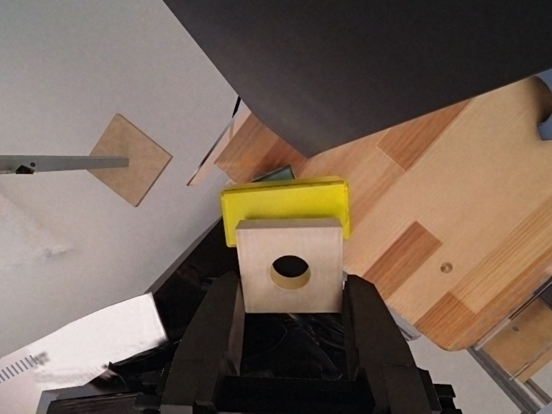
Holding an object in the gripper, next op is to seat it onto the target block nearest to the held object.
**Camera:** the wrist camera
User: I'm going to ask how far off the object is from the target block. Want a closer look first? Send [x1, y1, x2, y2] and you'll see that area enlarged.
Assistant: [150, 150, 410, 410]
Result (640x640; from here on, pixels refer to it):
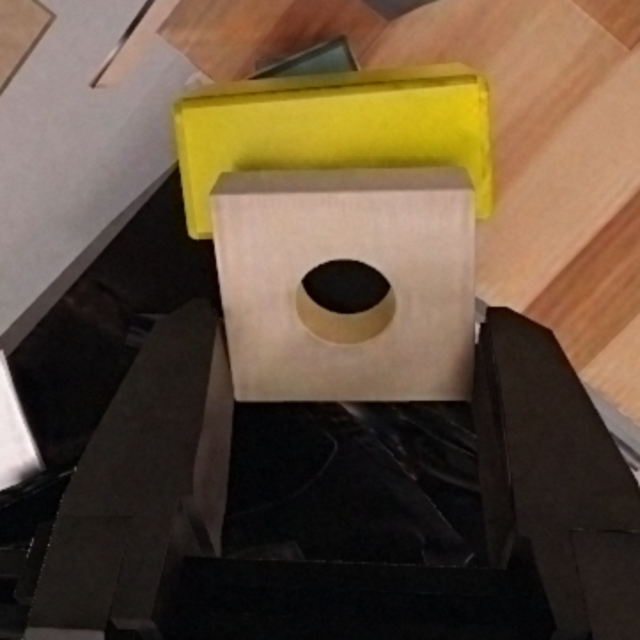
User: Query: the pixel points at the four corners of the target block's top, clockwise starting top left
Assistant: (169, 100), (488, 72), (495, 220), (187, 242)
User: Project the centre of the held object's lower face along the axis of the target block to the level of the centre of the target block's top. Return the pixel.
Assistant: (348, 260)
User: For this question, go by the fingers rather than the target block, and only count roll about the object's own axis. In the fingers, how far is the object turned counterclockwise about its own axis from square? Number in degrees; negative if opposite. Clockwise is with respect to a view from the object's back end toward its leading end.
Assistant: 1
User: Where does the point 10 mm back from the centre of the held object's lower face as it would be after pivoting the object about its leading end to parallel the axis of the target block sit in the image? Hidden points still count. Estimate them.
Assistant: (347, 293)
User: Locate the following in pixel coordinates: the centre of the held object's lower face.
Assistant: (347, 271)
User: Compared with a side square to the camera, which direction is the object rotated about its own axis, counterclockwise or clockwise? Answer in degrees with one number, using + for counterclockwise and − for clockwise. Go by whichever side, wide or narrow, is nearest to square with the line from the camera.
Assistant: 5
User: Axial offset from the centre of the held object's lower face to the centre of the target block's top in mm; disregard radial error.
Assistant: Can't tell exactly when looking along the axis: probably 0 to 12 mm. A look from the side would settle it.
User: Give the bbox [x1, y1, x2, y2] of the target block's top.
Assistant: [169, 72, 495, 242]
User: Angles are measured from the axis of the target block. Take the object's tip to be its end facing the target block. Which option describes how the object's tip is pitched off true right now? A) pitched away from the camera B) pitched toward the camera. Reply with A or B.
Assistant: B
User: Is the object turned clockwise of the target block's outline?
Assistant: Yes.
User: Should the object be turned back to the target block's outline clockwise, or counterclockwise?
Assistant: counterclockwise
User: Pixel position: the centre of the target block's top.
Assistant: (332, 160)
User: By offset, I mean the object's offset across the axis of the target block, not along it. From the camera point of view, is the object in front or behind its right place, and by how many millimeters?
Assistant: Behind, 20 mm
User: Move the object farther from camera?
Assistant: No
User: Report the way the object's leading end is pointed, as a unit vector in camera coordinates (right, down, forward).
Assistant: [0.07, -0.34, 0.94]
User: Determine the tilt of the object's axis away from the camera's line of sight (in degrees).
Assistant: 31°
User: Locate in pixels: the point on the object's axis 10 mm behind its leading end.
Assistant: (346, 301)
